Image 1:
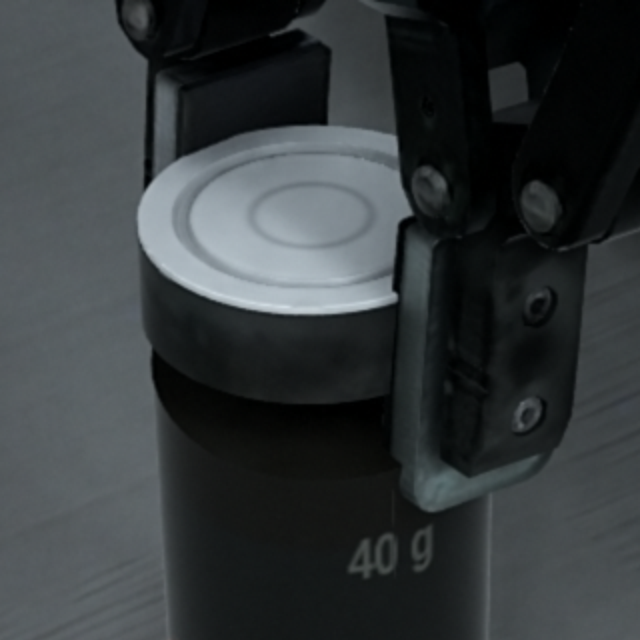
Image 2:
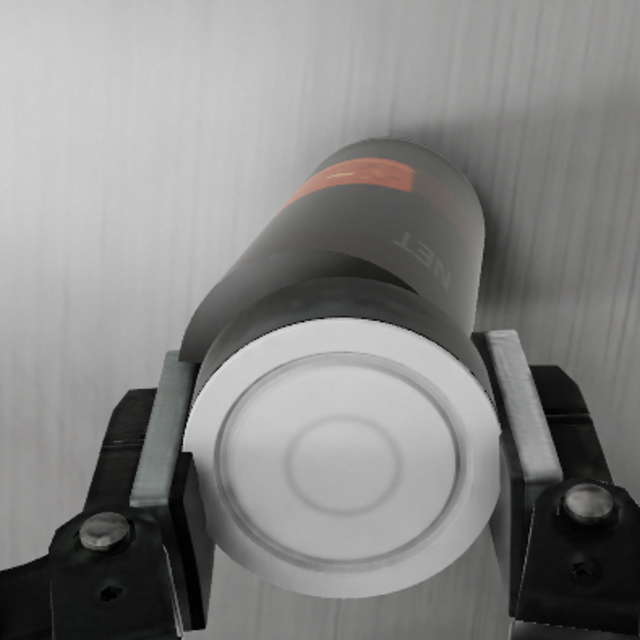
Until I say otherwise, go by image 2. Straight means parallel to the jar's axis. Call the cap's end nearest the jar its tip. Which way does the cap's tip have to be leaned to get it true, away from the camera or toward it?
Away
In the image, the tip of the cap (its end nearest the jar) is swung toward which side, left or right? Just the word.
left
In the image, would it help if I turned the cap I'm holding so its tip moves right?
Yes
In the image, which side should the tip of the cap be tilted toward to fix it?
Right
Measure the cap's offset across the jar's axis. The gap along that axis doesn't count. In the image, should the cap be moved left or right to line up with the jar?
Left
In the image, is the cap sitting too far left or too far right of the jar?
Right
